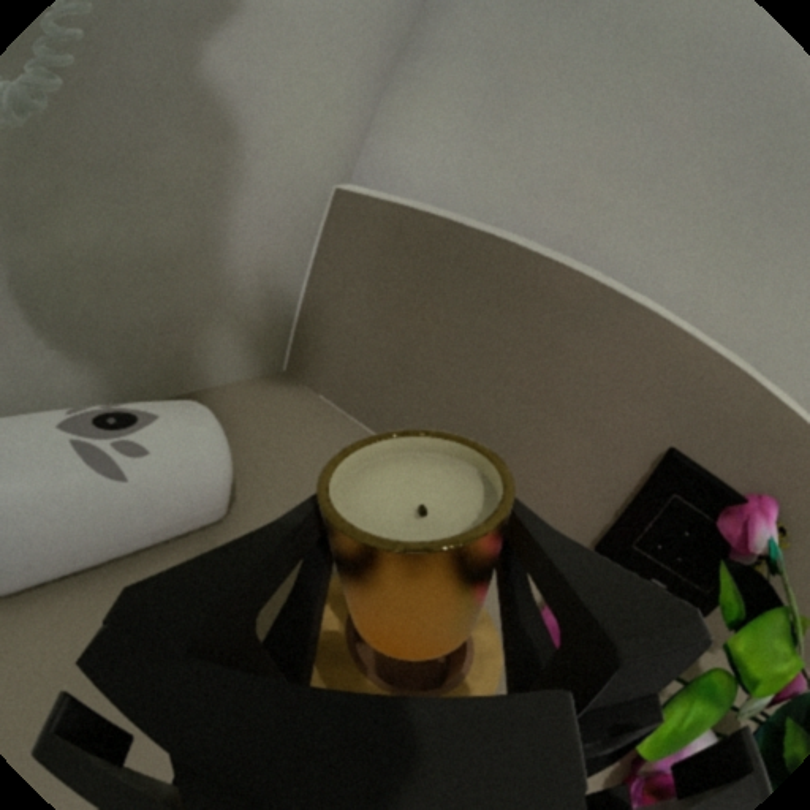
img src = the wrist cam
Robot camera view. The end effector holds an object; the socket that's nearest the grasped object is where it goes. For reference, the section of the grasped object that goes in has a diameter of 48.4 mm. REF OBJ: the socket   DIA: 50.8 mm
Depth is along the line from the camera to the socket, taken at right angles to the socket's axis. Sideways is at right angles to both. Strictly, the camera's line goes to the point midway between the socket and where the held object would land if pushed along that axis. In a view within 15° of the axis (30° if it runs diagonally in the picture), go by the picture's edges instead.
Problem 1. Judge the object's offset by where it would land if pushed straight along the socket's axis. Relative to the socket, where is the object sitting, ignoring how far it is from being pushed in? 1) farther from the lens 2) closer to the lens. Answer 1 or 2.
2

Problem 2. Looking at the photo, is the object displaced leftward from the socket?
Yes

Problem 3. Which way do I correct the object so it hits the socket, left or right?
right

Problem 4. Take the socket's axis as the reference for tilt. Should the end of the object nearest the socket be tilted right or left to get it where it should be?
left
